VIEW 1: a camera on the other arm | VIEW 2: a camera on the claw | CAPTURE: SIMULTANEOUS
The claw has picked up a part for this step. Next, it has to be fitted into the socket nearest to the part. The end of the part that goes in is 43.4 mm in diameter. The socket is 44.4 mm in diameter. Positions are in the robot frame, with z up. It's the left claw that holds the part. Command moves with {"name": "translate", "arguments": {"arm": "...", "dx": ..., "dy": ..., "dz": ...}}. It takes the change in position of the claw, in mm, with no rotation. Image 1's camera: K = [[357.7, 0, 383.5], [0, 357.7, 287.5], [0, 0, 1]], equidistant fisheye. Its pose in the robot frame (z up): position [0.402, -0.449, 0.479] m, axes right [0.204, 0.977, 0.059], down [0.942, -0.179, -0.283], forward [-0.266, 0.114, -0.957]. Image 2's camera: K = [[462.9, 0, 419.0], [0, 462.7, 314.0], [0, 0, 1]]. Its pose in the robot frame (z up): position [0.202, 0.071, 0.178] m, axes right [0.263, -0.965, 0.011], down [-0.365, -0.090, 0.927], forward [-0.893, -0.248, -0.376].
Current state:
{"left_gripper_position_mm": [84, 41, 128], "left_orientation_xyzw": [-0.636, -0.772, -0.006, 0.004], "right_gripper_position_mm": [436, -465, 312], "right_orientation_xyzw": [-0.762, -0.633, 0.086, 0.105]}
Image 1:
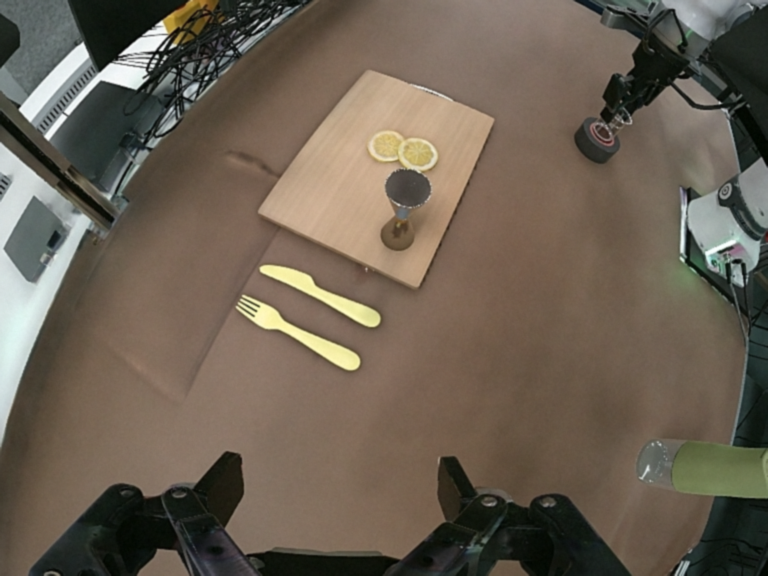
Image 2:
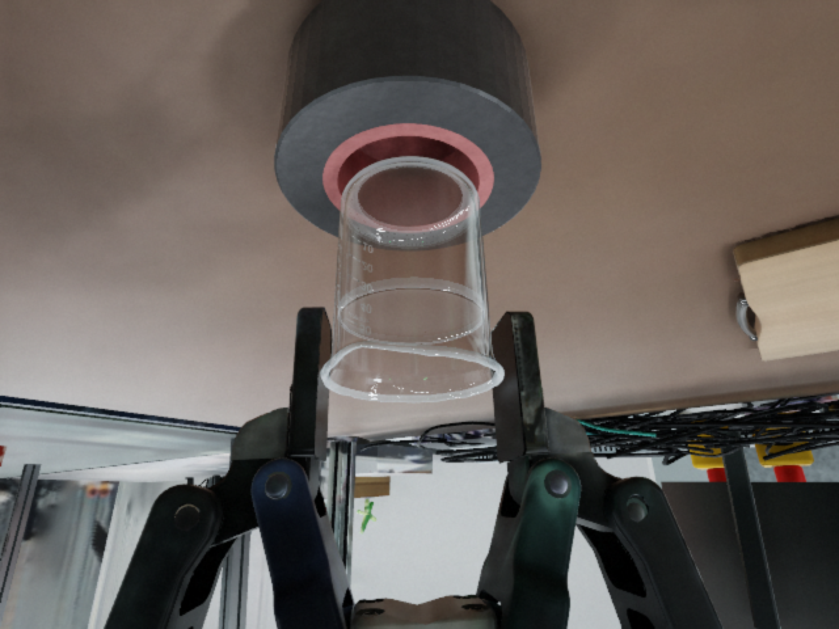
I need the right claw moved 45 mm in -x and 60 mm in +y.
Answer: {"name": "translate", "arguments": {"arm": "right", "dx": -45, "dy": 60, "dz": 0}}
